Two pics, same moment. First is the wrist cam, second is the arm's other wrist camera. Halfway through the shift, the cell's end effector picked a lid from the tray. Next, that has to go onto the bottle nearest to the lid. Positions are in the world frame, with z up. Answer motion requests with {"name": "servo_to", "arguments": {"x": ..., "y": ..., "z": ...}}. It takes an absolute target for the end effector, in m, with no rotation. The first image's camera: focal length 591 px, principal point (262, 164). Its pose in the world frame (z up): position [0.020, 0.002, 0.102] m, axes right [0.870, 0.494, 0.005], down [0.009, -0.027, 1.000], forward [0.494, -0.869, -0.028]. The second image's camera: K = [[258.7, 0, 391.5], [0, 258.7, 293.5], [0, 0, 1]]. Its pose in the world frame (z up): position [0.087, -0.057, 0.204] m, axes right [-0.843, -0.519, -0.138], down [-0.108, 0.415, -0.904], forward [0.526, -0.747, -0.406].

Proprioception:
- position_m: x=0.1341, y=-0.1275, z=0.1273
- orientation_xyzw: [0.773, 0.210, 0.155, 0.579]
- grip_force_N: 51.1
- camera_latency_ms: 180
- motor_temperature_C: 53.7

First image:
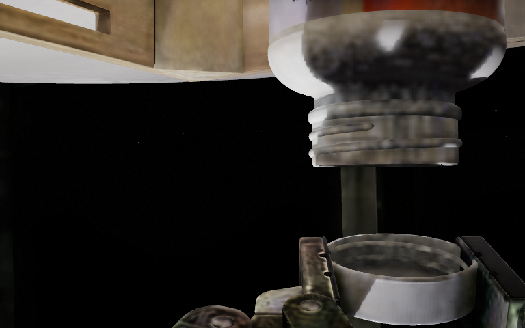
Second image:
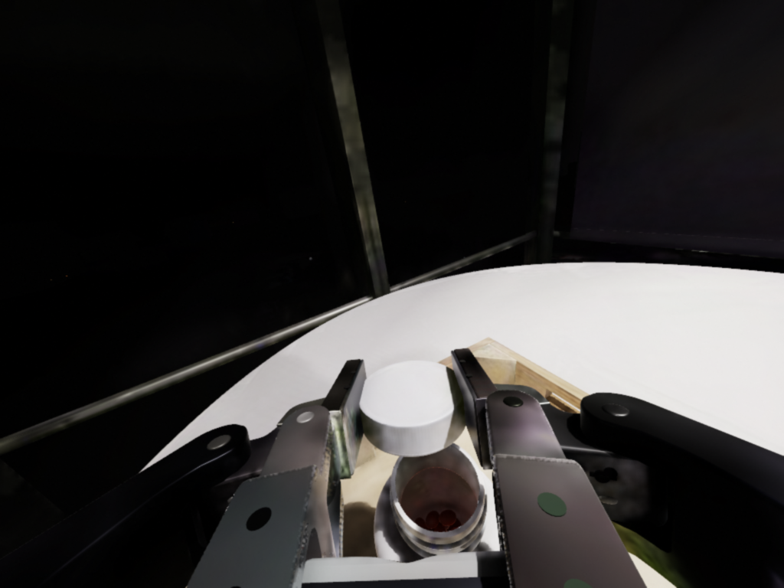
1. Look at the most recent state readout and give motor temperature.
53.7 C

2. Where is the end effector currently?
x=0.1341, y=-0.1275, z=0.1273

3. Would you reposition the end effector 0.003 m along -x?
{"name": "servo_to", "arguments": {"x": 0.1311, "y": -0.1275, "z": 0.1273}}
